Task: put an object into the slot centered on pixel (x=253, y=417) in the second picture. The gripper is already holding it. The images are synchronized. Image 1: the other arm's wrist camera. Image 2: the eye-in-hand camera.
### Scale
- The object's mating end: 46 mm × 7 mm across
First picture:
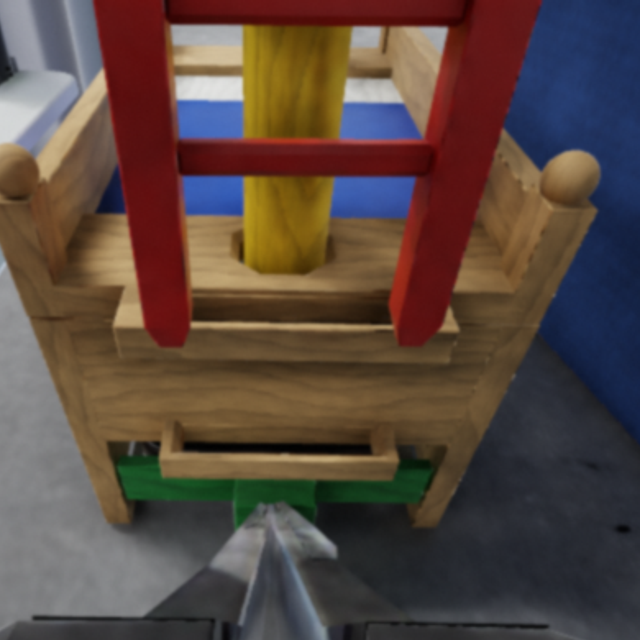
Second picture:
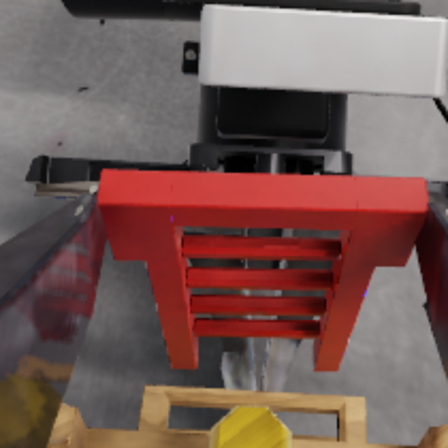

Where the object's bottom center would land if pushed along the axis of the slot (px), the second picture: (254, 366)
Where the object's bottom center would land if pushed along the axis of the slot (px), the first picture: (289, 353)
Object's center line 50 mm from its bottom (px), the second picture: (258, 297)
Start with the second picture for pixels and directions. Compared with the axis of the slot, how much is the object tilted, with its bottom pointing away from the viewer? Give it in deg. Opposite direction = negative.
4.2
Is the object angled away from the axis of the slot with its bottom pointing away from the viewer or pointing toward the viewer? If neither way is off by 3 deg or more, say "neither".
Away
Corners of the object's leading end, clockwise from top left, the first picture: (159, 333), (418, 332), (426, 349), (156, 350)
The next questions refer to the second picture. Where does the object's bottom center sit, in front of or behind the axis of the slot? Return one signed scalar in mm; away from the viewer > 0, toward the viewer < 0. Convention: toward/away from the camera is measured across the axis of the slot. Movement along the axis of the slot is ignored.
13.7
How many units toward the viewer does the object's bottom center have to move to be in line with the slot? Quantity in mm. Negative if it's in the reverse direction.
13.7
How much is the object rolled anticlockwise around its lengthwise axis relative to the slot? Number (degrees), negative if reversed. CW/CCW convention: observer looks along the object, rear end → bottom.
1.9
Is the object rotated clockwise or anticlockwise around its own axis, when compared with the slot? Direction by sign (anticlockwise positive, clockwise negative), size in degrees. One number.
1.9
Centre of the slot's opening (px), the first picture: (284, 304)
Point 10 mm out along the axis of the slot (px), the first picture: (287, 257)
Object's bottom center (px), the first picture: (290, 341)
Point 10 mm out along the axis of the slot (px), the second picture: (254, 404)
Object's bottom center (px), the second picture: (255, 362)
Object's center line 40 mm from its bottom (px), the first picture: (311, 56)
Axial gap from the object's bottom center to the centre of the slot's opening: 2.8 mm
